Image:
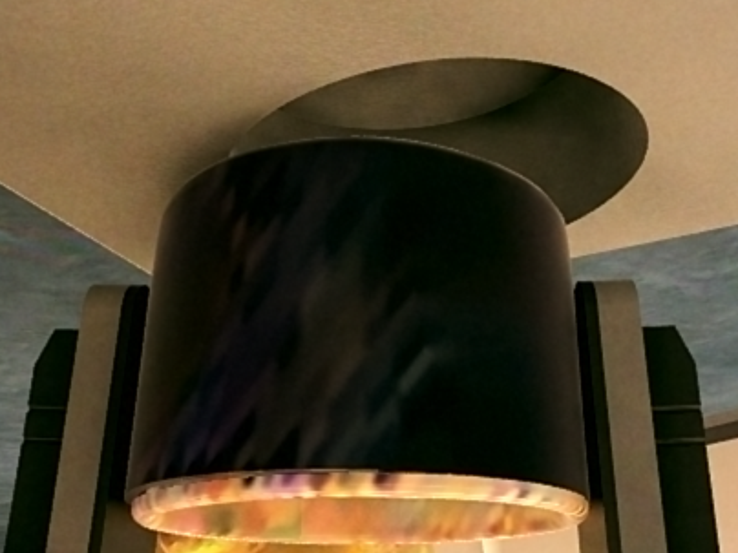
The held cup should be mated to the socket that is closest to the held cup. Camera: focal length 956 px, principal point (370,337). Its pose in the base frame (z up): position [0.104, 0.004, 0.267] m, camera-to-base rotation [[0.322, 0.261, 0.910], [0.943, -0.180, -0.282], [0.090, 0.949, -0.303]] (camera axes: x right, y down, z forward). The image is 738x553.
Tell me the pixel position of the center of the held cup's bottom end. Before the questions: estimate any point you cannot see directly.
(360,222)
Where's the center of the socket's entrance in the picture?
(432,181)
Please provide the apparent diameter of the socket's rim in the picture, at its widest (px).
430 px
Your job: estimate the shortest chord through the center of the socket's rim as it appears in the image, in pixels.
200 px
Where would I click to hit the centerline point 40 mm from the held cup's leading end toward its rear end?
(354,508)
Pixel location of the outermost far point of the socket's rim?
(434,261)
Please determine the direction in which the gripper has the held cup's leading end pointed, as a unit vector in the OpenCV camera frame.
[0.02, -0.95, 0.30]
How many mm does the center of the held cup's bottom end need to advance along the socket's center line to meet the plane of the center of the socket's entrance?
4.2 mm
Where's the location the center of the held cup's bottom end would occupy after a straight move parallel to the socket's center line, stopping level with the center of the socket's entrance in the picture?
(357,195)
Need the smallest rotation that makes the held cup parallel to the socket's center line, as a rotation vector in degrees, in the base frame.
[-6, 2, 0]
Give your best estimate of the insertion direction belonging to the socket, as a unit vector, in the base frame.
[0.00, 0.00, -1.00]
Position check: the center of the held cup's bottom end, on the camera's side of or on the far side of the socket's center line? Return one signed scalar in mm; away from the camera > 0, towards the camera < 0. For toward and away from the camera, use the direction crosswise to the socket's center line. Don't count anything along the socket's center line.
+1.7
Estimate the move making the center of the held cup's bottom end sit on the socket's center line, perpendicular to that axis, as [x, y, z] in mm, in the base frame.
[1.1, 10.8, 0.0]
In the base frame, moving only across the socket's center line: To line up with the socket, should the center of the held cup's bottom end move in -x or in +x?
+x
